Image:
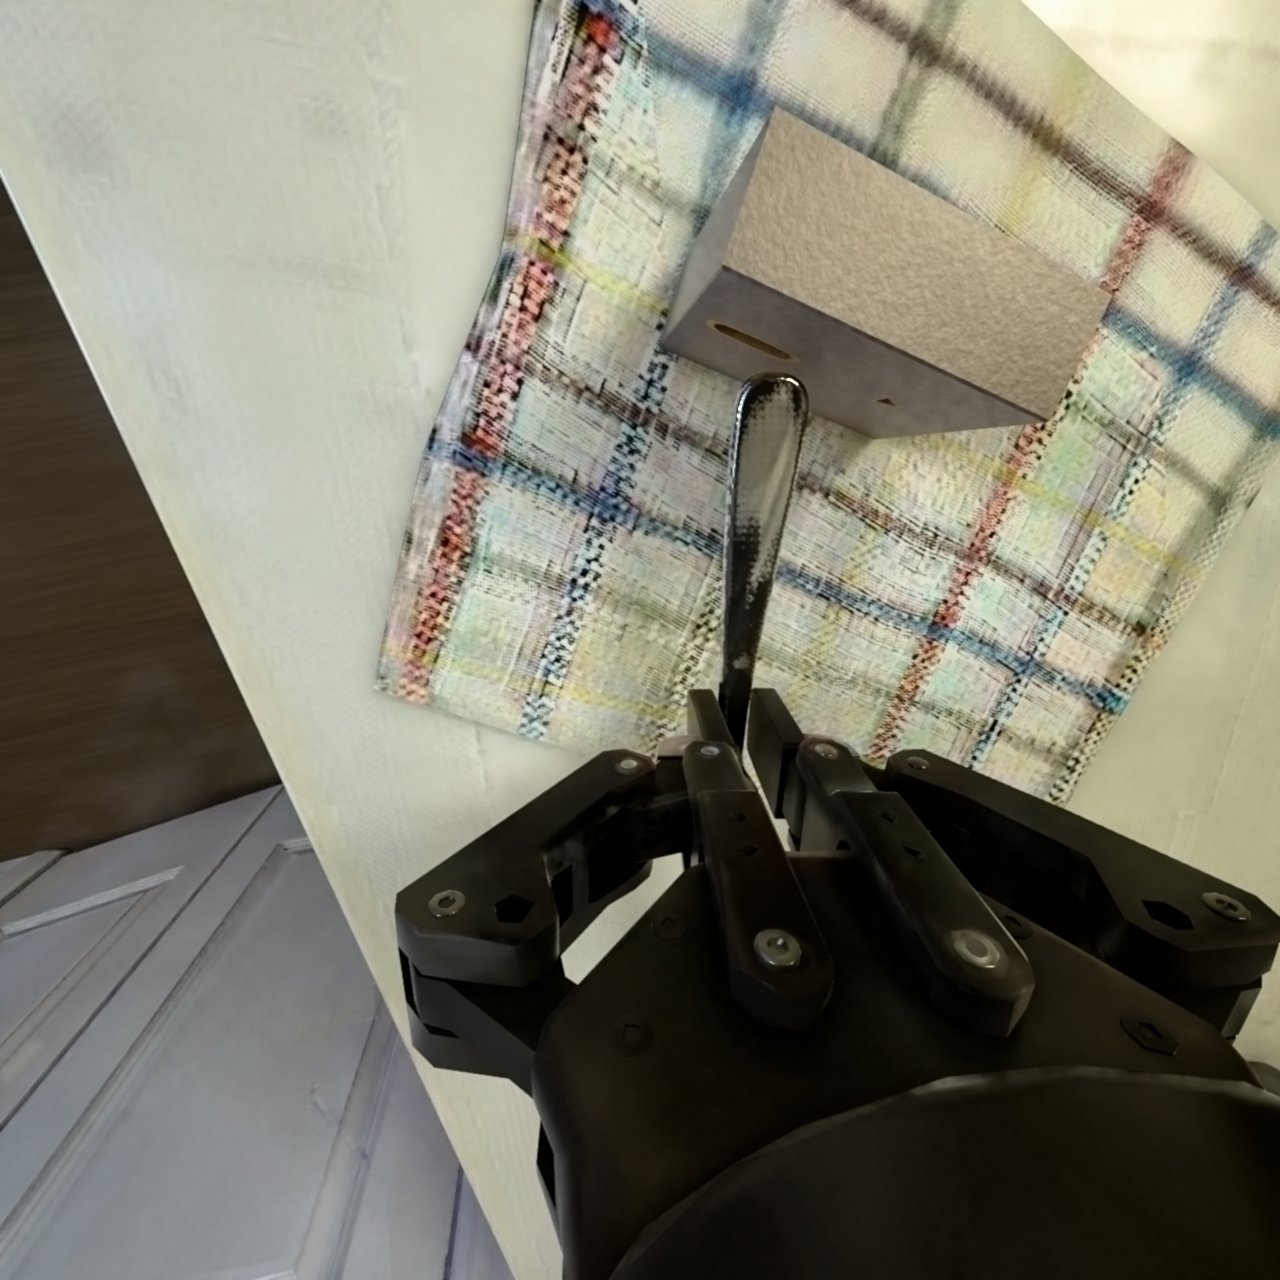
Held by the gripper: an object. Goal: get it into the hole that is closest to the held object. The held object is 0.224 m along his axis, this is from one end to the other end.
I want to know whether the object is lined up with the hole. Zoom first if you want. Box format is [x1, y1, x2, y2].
[450, 200, 890, 640]
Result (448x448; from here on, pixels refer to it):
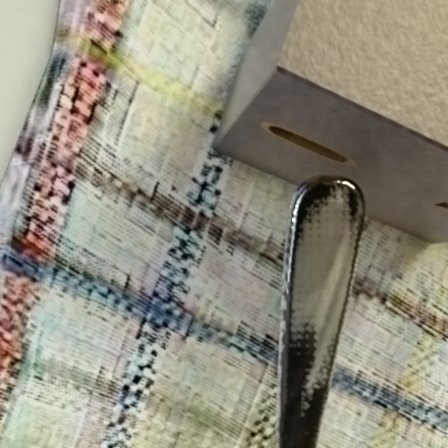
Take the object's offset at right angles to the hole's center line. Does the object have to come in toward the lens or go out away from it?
in
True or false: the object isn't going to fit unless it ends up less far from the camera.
True
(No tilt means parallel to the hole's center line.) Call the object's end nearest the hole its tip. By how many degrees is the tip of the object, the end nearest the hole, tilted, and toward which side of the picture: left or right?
14.7° to the left
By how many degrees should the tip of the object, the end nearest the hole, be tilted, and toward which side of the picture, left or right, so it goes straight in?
14.7° to the right
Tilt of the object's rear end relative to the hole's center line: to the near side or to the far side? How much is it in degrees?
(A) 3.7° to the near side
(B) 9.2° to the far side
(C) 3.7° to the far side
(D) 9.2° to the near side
B
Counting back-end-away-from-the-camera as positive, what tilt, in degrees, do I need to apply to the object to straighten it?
-9.2 degrees
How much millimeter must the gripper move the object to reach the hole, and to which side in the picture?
7.8 mm to the left
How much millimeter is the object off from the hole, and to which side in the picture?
7.8 mm to the right
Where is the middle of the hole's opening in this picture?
[308, 144]
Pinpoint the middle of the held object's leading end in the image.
[332, 175]
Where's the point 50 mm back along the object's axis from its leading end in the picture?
[305, 379]
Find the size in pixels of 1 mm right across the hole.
4.3
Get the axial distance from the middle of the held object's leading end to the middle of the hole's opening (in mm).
4.0 mm
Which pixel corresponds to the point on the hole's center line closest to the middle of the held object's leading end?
[302, 162]
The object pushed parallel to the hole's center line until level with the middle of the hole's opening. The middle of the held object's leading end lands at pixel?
[339, 157]
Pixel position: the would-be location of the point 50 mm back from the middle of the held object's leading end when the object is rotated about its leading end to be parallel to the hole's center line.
[258, 373]
